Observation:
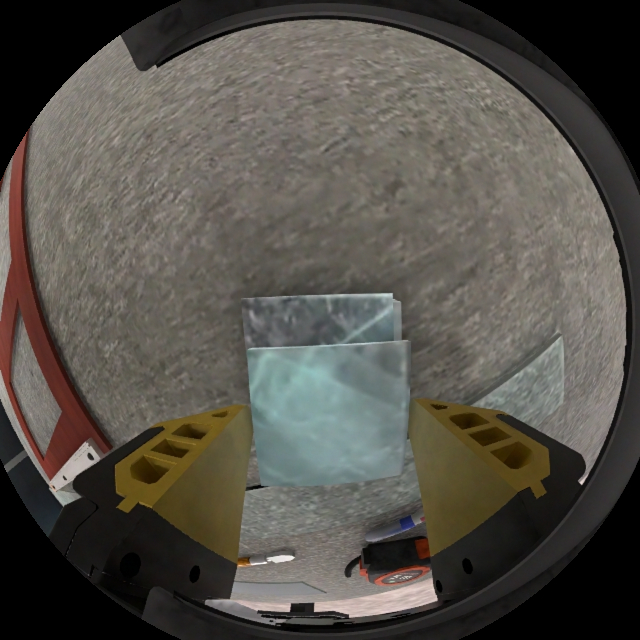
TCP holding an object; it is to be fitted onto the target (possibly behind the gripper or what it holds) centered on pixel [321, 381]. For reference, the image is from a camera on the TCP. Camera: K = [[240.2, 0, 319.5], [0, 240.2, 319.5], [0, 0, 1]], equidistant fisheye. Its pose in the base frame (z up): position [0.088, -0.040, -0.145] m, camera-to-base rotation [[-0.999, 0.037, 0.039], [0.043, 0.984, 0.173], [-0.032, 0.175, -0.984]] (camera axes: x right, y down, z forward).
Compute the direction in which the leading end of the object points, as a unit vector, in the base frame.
[0.02, 0.17, -0.99]
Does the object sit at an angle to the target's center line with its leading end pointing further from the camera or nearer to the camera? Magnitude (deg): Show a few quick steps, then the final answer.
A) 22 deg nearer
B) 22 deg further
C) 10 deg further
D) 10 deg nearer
If it were straight, the object would be seen about 34° from end-on
It's seen about 24° from end-on
Its rear end leans 34 - 24 = 10° nearer to the camera, so its leading end points further from the camera
Answer: C
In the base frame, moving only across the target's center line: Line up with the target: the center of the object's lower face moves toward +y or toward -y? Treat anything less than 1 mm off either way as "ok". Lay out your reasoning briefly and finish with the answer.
Move to the right ≈ -3.9 mm, along [-1.00, 0.05, 0.00]
Move further from the camera ≈ -15.0 mm, along [0.05, 1.00, 0.00]
y: -3.9 × 0.05 + -15.0 × 1.0 = -15.2 mm
Answer: -y
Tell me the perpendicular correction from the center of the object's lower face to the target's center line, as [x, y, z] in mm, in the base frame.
[3.1, -15.1, 0.0]
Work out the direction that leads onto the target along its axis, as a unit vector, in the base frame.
[0.00, 0.00, -1.00]
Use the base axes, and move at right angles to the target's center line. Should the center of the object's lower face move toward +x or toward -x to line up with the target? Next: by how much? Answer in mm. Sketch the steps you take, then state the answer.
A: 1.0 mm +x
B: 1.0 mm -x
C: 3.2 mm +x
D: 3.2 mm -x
Move to the right ≈ -3.9 mm, along [-1.00, 0.05, 0.00]
Move further from the camera ≈ -15.0 mm, along [0.05, 1.00, 0.00]
x: -3.9 × -1.0 + -15.0 × 0.05 = 3.2 mm
Answer: C
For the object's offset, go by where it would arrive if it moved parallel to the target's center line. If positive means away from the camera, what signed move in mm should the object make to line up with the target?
-15.0 mm
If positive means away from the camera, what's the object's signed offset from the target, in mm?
+15.0 mm
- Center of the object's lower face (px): (330, 420)
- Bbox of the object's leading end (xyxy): [248, 340, 406, 478]
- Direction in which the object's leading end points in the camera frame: [0.02, 0.00, 1.00]
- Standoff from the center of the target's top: 8.3 mm
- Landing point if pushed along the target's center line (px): (330, 410)
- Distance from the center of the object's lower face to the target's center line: 15.5 mm
